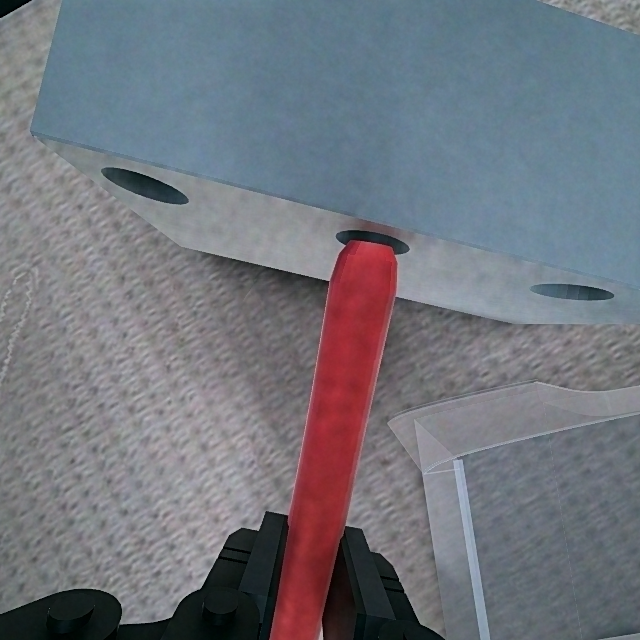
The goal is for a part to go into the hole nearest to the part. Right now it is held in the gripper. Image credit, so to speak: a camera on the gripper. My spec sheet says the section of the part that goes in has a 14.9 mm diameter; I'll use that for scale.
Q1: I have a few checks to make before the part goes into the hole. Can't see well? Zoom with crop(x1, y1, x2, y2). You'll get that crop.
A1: crop(220, 130, 580, 490)
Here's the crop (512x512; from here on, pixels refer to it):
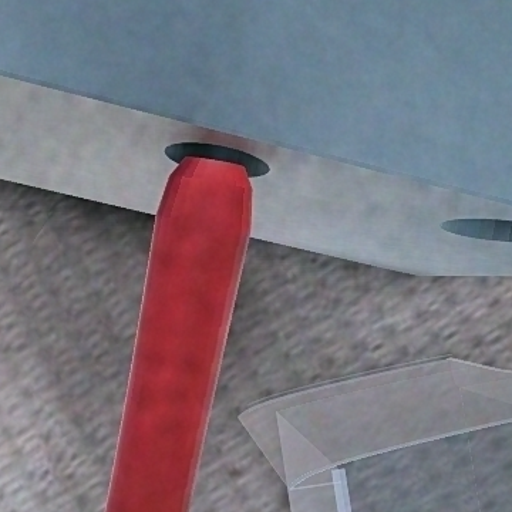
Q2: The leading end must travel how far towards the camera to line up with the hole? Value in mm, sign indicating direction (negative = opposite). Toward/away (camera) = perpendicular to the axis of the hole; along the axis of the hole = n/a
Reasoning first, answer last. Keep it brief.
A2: Leading end at [215, 161], hole at [216, 161]
Gap along the axis ≈ 1.8 mm
Pushed straight in, it lands at [217, 149]
Its miss has a component of 11.7 px nearer to the camera
Scale that way ≈ 1.83 px/mm
Offset = 11.7 / 1.83 = 6.4 mm
Final answer: -6.4
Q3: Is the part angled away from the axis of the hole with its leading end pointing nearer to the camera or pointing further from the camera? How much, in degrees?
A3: nearer, 12°
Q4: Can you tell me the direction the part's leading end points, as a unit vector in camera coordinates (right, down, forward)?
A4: [0.19, -0.97, -0.17]
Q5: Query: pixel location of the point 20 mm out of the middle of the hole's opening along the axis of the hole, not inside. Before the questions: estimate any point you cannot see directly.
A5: [190, 279]
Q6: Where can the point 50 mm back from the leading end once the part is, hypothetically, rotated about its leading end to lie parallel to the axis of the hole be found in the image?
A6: [145, 487]
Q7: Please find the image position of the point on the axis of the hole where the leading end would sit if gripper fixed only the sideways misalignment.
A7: [213, 172]
